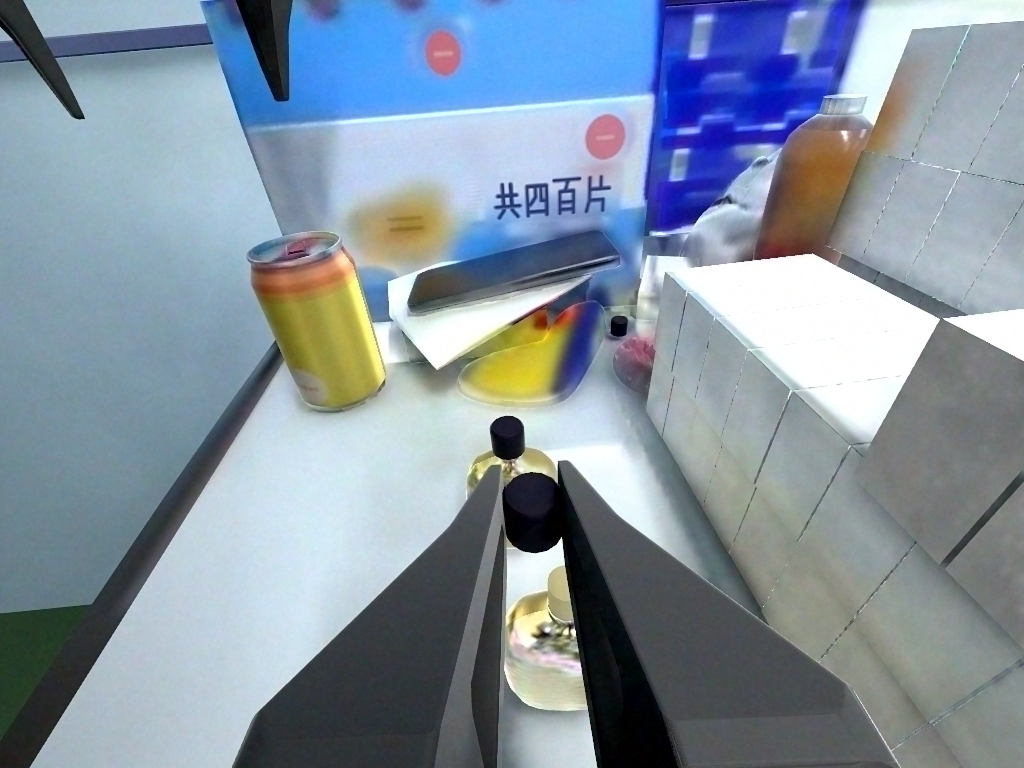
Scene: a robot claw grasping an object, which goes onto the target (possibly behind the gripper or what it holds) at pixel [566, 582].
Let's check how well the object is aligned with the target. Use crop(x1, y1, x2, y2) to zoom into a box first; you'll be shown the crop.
crop(390, 470, 600, 680)
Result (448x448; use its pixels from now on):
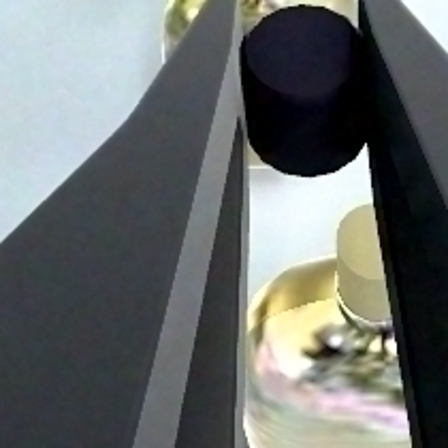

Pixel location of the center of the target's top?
x=376, y=240

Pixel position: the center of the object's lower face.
x=307, y=124

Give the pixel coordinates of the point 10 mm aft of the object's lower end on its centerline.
x=304, y=70

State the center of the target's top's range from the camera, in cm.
15.0 cm

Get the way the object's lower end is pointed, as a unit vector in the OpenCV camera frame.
[0.07, 0.81, 0.58]

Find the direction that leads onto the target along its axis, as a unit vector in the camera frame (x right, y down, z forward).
[0.07, 0.80, 0.59]

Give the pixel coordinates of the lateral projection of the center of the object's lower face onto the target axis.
x=376, y=101

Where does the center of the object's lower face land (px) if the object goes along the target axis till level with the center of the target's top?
x=317, y=261

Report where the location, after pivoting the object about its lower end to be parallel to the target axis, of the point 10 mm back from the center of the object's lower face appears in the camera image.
x=304, y=71

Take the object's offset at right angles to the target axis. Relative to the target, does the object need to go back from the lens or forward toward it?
Back from the lens, 3.2 mm.
